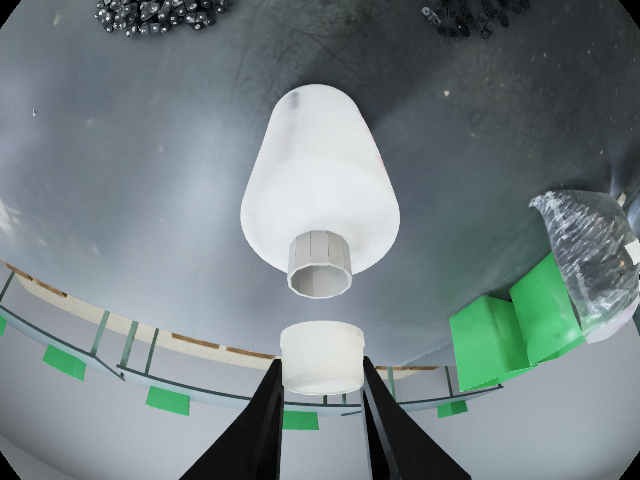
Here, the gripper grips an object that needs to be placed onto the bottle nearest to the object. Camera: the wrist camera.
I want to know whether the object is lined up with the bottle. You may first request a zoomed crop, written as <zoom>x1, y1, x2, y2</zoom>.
<zoom>230, 220, 440, 430</zoom>
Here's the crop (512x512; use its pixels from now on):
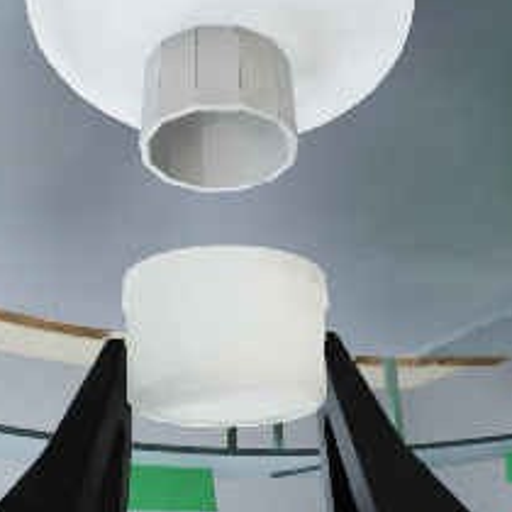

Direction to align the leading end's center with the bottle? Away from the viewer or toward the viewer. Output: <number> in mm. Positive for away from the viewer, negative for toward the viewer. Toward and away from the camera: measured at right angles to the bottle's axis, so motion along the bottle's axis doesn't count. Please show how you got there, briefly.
Leading end at (225, 285), bottle at (218, 152)
Gap along the axis ≈ 23.8 mm
Pushed straight on, it lands at (223, 184)
Its miss has a component of 31.8 px away from the viewer
Scale that way ≈ 2.5 px/mm
Offset = 31.8 / 2.5 = 12.7 mm
=> -12.7

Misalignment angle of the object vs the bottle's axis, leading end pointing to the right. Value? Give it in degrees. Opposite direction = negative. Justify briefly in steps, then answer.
Leading end at (225, 285)
20 mm back along its center line: (227, 380)
If it were straight, that would be at (226, 382)
The difference has a component of 1.0 px to the right
At about 5.41 px/mm, that's 1.0 / 5.41 = 0.2 mm
Its tail end leans asin(0.2 / 20) = 1° that way, so its leading end points to the left
=> -1

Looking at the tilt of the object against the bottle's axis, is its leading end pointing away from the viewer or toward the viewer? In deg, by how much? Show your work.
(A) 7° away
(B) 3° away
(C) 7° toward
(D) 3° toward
If it were straight, the object would be seen about 69° from end-on
It's seen about 66° from end-on
Its tail end leans 69 - 66 = 3° toward the viewer, so its leading end points away from the viewer
=> B
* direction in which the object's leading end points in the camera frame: [-0.02, -0.71, 0.71]
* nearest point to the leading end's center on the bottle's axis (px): (220, 260)
